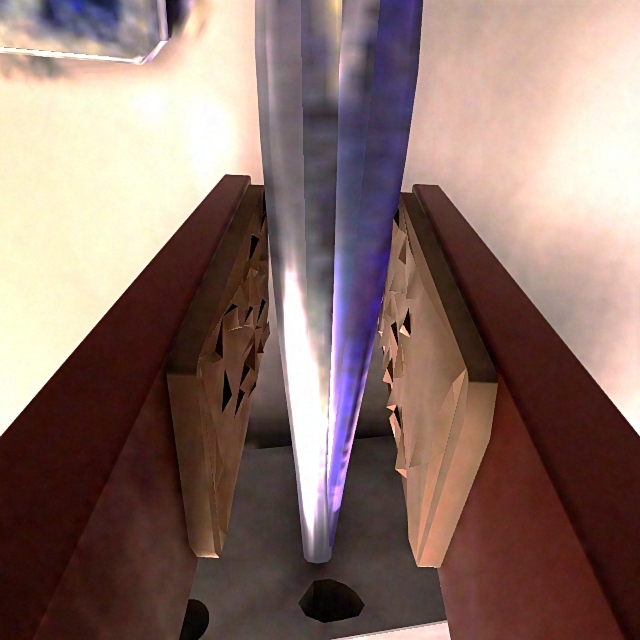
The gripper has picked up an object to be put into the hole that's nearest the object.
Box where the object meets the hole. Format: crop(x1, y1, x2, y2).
crop(200, 450, 390, 640)
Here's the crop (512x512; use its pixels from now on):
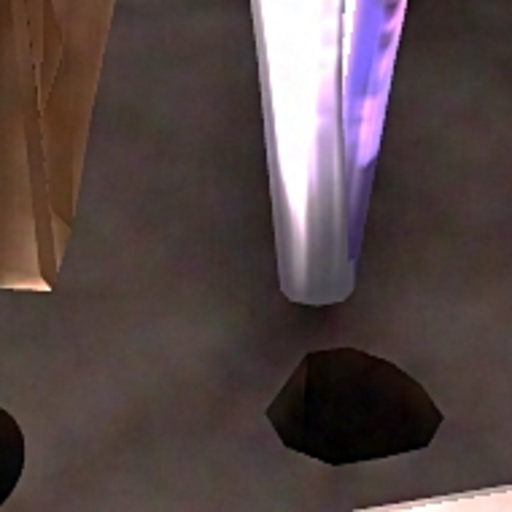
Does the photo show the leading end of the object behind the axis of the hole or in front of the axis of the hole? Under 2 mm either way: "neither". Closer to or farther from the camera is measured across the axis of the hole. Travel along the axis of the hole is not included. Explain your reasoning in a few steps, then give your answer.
Leading end at (317, 287), hole at (352, 402)
Gap along the axis ≈ 1.8 mm
Pushed straight in, it lands at (316, 300)
Its miss has a component of 98.0 px away from the viewer
Scale that way ≈ 12.41 px/mm
Offset = 98.0 / 12.41 = 7.9 mm
Answer: Behind
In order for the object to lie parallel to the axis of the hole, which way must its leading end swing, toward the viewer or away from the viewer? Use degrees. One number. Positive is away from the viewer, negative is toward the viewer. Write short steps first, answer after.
Leading end at (317, 287)
30 mm back along its center line: (325, 36)
If it were straight, that would be at (330, 30)
The difference has a component of 7.0 px toward the viewer
At about 11.29 px/mm, that's 7.0 / 11.29 = 0.6 mm
Its tail end leans asin(0.6 / 30) = 1° that way, so its leading end points away from the viewer
Answer: -1
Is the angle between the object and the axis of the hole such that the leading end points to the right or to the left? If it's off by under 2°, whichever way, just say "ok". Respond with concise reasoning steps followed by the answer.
Leading end at (317, 287)
30 mm back along its center line: (325, 36)
If it were straight, that would be at (330, 30)
The difference has a component of 4.0 px to the left
At about 14.54 px/mm, that's 4.0 / 14.54 = 0.3 mm
Its tail end leans asin(0.3 / 30) = 1° that way, so its leading end points to the right
Answer: ok
